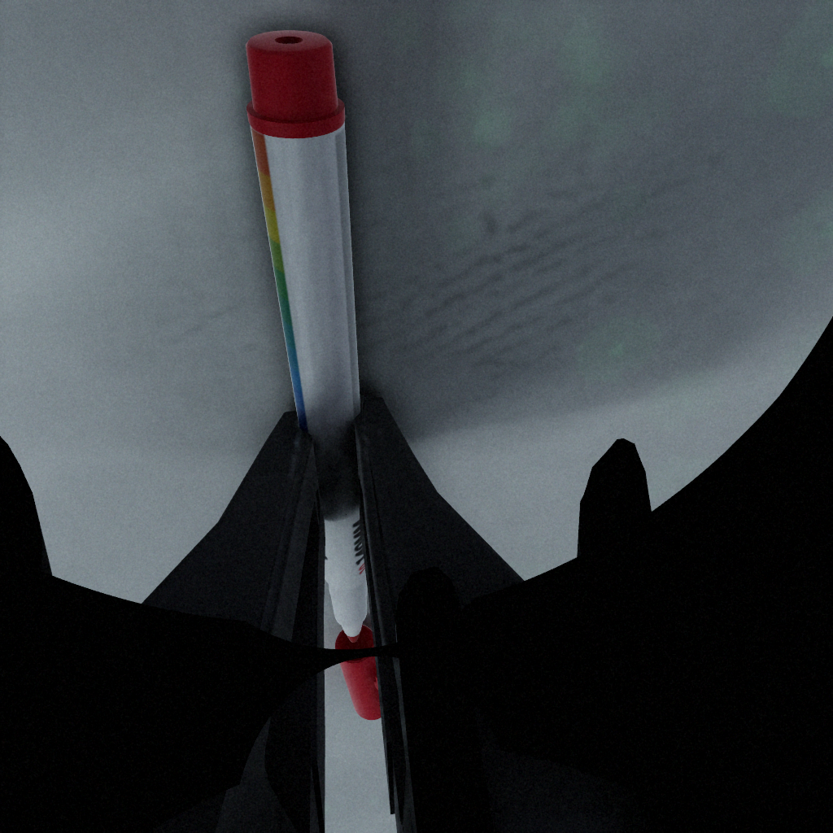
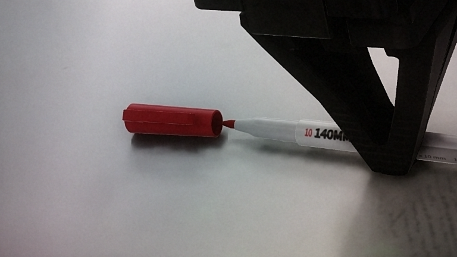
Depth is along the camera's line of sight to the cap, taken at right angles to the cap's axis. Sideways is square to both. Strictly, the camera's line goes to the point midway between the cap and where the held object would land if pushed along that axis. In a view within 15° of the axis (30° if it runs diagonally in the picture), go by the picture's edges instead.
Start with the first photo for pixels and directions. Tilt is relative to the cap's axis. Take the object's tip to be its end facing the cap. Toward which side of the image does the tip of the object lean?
Left
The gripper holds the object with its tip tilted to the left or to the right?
The tip is tilted to the left.
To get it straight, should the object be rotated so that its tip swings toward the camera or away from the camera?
Toward the camera
